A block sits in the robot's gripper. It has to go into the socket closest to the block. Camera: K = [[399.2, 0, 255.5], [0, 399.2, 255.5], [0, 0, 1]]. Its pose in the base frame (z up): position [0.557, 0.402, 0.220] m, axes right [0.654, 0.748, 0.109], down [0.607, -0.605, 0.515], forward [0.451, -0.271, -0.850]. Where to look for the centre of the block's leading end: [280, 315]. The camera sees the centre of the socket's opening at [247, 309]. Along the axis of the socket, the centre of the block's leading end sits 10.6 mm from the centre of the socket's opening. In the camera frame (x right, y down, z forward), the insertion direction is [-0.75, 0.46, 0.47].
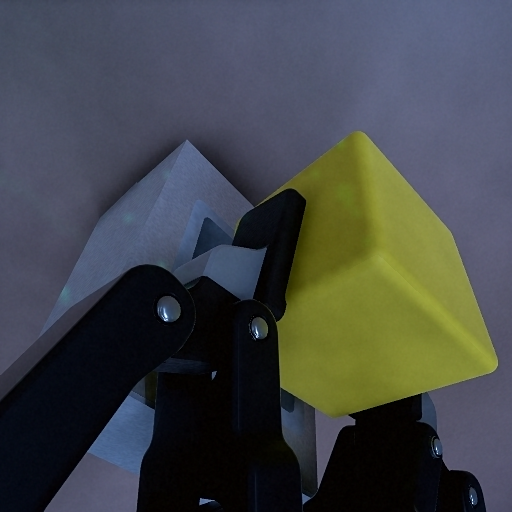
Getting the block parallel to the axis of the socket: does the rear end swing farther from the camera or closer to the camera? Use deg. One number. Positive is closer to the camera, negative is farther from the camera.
-6

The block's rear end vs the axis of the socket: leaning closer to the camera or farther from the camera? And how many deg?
6 deg closer

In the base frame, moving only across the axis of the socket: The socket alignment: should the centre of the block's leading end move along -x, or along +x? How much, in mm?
4.9 mm -x

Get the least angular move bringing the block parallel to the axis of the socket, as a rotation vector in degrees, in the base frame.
[-4, 1, -4]

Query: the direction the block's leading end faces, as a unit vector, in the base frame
[0.08, -0.95, -0.31]

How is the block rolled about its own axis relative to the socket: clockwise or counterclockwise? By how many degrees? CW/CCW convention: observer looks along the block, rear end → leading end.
1 deg counterclockwise

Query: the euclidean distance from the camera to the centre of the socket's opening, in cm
13.5 cm

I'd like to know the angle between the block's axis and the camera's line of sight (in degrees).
55

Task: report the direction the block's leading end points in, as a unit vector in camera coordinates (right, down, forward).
[-0.69, 0.46, 0.56]

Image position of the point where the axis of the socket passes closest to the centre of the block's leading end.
[271, 296]

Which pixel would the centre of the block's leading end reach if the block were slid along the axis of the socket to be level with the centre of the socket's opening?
[255, 328]

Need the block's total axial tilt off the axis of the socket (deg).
6

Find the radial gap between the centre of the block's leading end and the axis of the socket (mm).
6.9
